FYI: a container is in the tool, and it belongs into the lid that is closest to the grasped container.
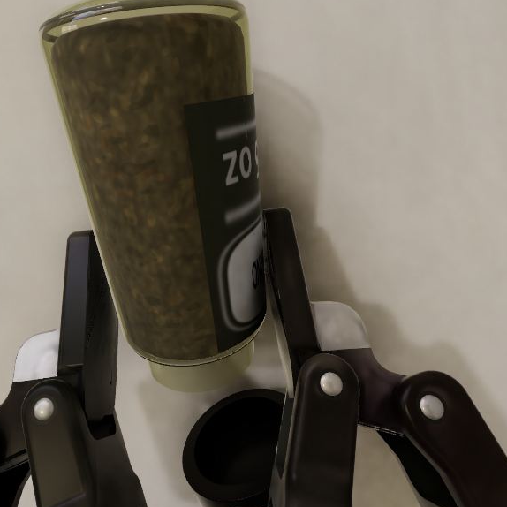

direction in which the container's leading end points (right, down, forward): [0.12, 0.89, 0.44]
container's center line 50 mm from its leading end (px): (175, 202)

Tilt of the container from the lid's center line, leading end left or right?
left

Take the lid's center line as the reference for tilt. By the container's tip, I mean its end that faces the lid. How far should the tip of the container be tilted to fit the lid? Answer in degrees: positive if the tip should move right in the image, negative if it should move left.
+12.6°

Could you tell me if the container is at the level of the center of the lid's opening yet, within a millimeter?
no
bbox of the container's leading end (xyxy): [147, 318, 254, 392]
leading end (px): (200, 350)
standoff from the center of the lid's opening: 34.2 mm

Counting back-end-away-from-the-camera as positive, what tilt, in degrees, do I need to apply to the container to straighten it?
12.8 degrees

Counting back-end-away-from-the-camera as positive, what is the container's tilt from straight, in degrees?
-12.8 degrees
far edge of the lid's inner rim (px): (226, 404)
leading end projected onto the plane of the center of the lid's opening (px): (239, 428)
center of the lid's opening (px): (241, 435)
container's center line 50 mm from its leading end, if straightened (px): (131, 208)

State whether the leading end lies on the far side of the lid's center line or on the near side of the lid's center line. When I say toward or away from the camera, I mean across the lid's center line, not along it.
far side

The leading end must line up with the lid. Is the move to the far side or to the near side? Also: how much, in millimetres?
near side, 3.3 mm
